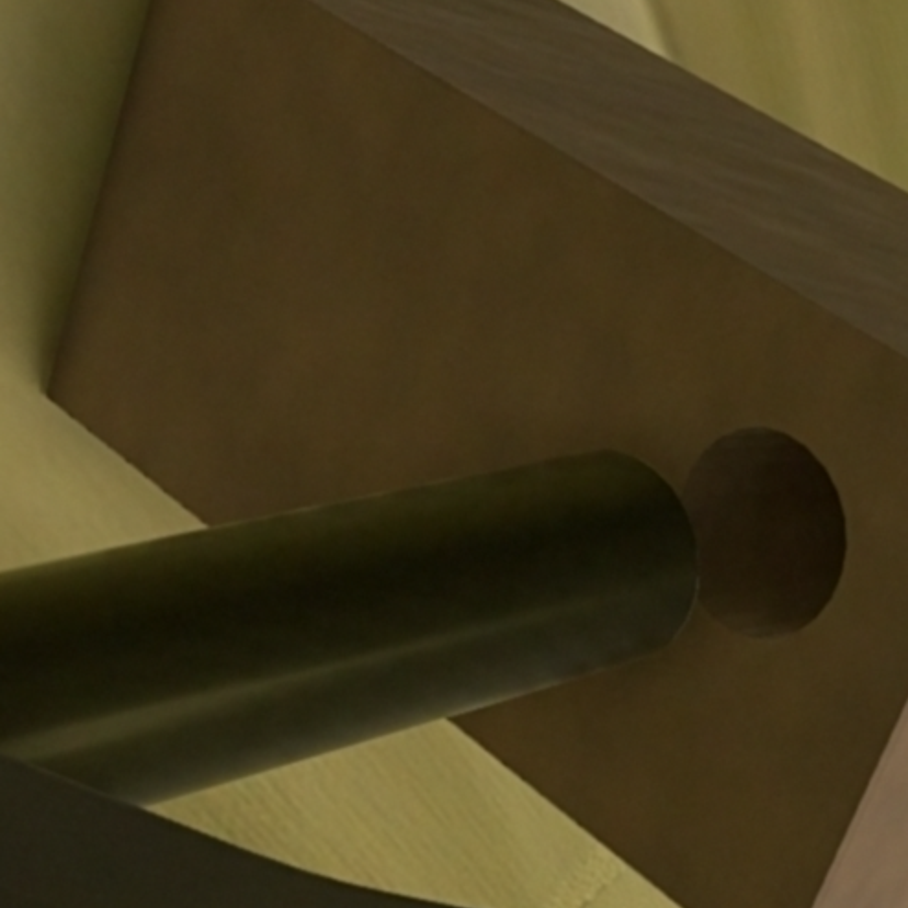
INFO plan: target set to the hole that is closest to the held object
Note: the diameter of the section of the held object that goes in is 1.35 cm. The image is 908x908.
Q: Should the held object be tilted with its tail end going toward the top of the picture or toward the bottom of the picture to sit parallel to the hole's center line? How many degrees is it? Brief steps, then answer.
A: Leading end at [618, 553]
30 mm back along its center line: [268, 651]
If it were straight, that would be at [253, 595]
The difference has a component of 57.1 px toward the bottom of the picture
At about 19.08 px/mm, that's 57.1 / 19.08 = 3.0 mm
Its tail end leans asin(3.0 / 30) = 6° that way, so its leading end points toward the top of the picture
So: 6 degrees up
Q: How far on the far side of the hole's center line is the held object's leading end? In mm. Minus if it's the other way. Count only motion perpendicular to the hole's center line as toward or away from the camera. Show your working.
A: Leading end at [618, 553], hole at [759, 533]
Gap along the axis ≈ 12.9 mm
Pushed straight in, it lands at [740, 539]
Its miss has a component of 18.9 px to the far side
Scale that way ≈ 11.92 px/mm
Offset = 18.9 / 11.92 = 1.6 mm
So: 1.6
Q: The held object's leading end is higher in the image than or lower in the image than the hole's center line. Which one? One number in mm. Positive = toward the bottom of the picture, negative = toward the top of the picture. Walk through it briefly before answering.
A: Leading end at [618, 553], hole at [759, 533]
Gap along the axis ≈ 12.9 mm
Pushed straight in, it lands at [740, 539]
Its miss has a component of 4.0 px toward the bottom of the picture
Scale that way ≈ 14.86 px/mm
Offset = 4.0 / 14.86 = 0.3 mm
So: 0.3
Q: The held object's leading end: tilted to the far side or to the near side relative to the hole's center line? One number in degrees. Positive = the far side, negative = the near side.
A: 1
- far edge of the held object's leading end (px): [537, 563]
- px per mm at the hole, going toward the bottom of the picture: 14.9
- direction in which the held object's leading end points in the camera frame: [0.58, -0.21, 0.79]
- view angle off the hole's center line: 36 degrees
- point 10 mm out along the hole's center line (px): [666, 544]
